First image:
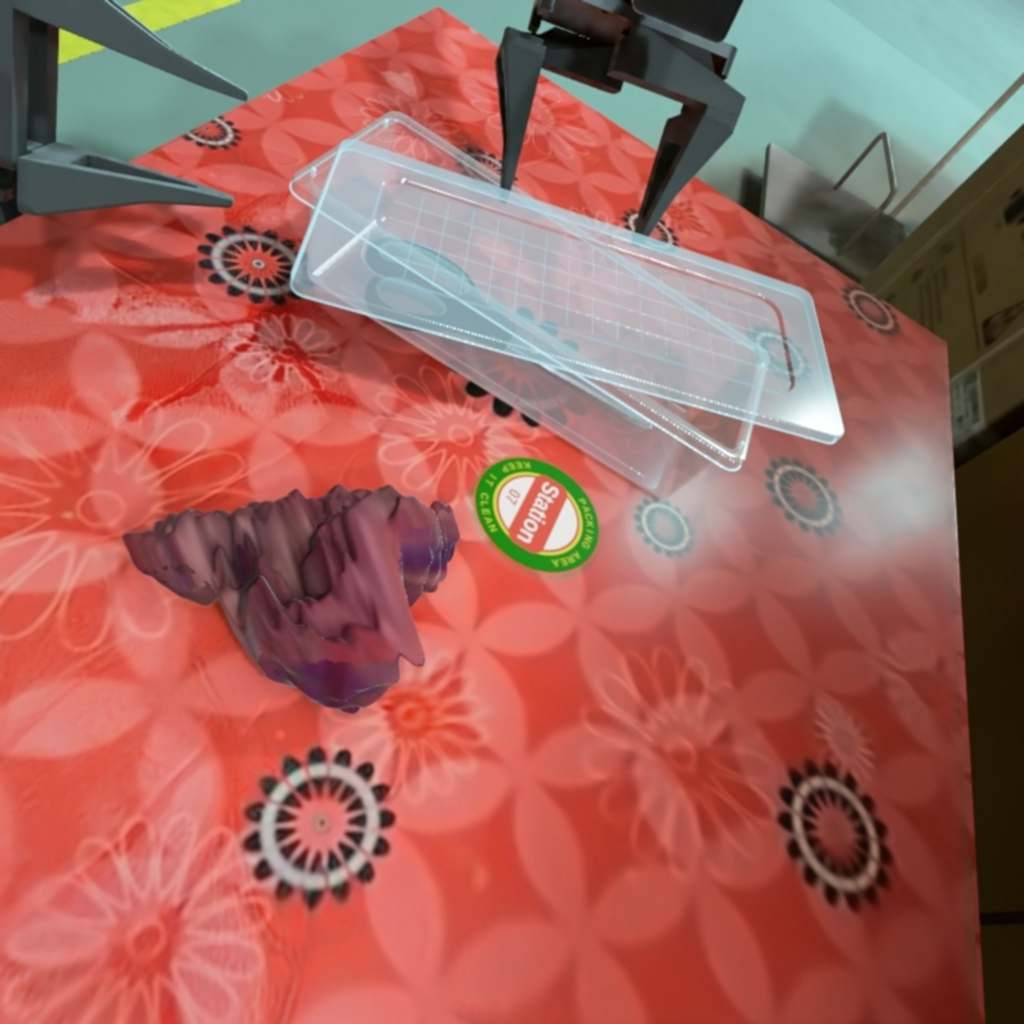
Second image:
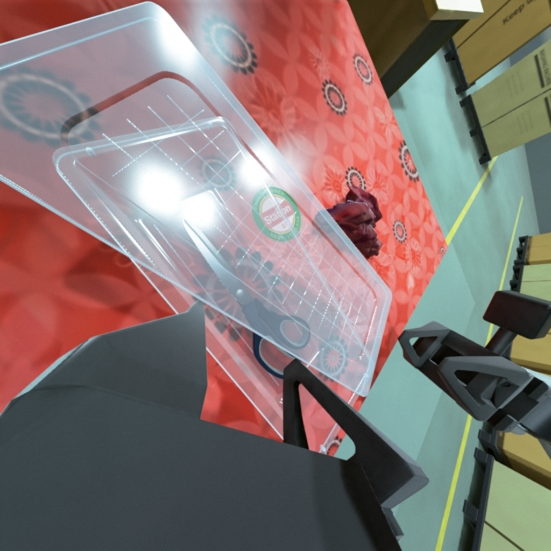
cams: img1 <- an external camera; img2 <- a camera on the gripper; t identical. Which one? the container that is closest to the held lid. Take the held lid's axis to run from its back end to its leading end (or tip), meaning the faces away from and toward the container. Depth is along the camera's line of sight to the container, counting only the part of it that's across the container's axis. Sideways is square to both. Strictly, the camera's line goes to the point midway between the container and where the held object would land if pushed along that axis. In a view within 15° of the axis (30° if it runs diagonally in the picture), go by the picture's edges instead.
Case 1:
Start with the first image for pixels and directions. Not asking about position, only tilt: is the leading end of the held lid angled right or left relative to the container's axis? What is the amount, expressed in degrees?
right, 4 deg

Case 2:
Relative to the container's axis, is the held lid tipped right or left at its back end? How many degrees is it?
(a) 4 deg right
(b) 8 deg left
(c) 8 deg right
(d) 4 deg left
d
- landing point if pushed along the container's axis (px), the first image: (576, 316)
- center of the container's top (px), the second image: (270, 297)
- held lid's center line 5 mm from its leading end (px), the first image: (592, 289)

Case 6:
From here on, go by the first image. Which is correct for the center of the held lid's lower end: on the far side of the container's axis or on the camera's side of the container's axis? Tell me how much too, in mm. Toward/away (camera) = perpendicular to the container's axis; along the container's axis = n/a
camera's side, 24.3 mm

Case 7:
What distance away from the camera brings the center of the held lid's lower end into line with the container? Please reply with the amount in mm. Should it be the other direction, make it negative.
24.3

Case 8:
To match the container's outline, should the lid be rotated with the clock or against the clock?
with

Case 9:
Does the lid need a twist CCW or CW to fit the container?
It needs a 20° twist CW.
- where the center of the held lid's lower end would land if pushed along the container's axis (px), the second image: (276, 259)

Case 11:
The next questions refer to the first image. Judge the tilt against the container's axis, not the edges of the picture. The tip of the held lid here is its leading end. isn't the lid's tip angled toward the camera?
no

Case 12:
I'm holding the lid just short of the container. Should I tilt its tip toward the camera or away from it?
Toward the camera.
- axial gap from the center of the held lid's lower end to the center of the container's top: 15.0 mm
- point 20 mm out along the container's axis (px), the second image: (283, 298)
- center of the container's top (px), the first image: (557, 275)
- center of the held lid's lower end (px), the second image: (286, 256)

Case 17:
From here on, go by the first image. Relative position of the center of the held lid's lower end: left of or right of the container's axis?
right
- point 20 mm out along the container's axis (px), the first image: (572, 246)
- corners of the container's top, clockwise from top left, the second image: (39, 150), (226, 113), (377, 365), (314, 475)
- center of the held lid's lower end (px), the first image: (589, 296)
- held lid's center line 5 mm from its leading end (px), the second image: (289, 255)
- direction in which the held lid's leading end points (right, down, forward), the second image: [-0.53, 0.08, 0.84]
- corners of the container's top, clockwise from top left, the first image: (285, 177), (394, 106), (772, 352), (744, 469)

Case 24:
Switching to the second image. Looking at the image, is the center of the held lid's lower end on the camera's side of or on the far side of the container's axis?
far side

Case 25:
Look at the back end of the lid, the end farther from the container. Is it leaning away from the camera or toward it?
Away

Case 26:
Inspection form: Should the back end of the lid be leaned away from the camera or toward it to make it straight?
The back end should be leaned 5° toward the camera.
